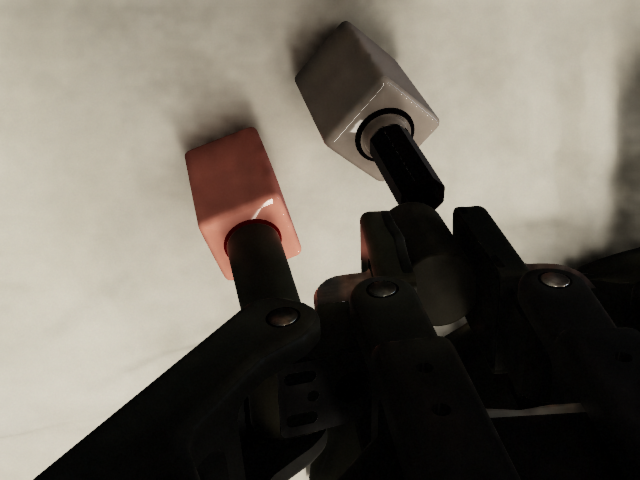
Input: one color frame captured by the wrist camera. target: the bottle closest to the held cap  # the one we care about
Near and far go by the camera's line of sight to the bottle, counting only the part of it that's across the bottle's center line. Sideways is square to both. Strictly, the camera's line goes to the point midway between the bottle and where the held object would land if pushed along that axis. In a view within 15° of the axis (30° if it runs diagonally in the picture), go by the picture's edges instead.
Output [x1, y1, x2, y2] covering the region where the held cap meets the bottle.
[280, 160, 540, 420]
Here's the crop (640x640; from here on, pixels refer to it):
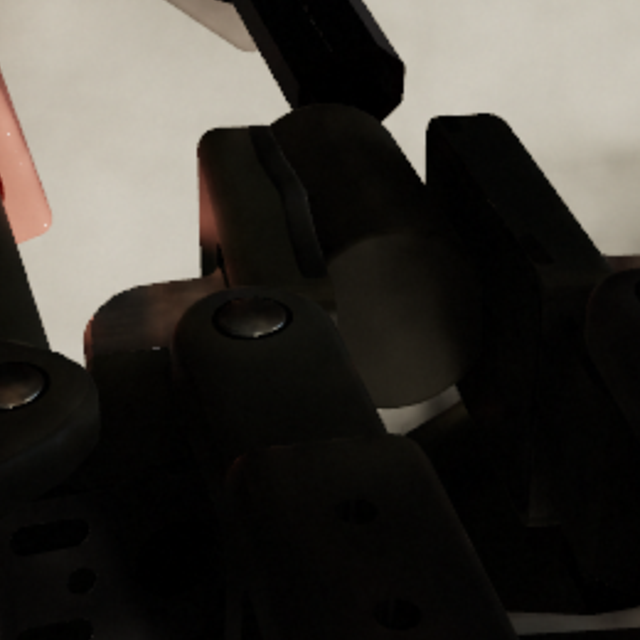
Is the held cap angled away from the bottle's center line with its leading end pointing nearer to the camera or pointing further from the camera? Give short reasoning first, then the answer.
If it were straight, the held cap would be seen about 44° from end-on
It's seen about 22° from end-on
Its back end leans 44 - 22 = 22° nearer to the camera, so its leading end points further from the camera
Answer: Further
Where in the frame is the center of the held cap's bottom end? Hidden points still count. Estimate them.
(322,181)
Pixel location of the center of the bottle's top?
(351,93)
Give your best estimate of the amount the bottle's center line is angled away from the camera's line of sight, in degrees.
42
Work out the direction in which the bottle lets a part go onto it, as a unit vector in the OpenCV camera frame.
[-0.24, -0.61, 0.75]
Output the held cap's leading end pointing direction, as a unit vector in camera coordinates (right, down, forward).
[-0.06, -0.35, 0.94]
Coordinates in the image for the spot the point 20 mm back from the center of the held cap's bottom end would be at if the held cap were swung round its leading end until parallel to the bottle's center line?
(393,311)
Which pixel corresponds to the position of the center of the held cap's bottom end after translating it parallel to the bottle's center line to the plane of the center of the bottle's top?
(285,114)
